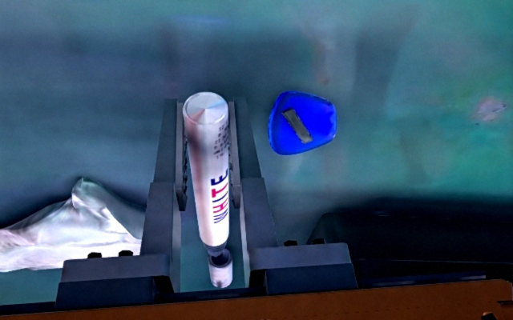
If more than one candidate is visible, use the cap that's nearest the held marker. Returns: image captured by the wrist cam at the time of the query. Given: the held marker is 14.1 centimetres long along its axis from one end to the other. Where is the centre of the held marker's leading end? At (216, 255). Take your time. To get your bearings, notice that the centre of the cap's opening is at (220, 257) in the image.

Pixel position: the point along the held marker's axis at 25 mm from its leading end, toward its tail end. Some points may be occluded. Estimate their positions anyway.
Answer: (214, 239)
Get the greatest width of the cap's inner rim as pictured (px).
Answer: 18
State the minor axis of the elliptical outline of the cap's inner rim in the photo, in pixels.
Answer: 15
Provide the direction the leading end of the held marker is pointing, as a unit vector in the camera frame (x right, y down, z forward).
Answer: [-0.05, 0.56, 0.83]
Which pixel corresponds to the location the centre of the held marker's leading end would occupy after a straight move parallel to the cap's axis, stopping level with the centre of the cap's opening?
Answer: (216, 261)
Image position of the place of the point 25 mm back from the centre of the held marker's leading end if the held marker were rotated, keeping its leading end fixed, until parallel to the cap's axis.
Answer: (214, 233)
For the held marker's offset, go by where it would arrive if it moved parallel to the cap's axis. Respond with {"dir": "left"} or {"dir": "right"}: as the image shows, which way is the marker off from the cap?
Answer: {"dir": "left"}
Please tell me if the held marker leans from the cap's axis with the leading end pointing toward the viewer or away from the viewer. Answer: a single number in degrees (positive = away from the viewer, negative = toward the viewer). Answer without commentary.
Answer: 9.1
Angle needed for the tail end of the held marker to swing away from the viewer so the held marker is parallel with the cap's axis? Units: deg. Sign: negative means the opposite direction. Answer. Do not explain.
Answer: 9.1
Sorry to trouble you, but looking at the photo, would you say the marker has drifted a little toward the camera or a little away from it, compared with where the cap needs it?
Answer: toward
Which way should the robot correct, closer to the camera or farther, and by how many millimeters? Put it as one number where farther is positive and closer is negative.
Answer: +2.5 mm
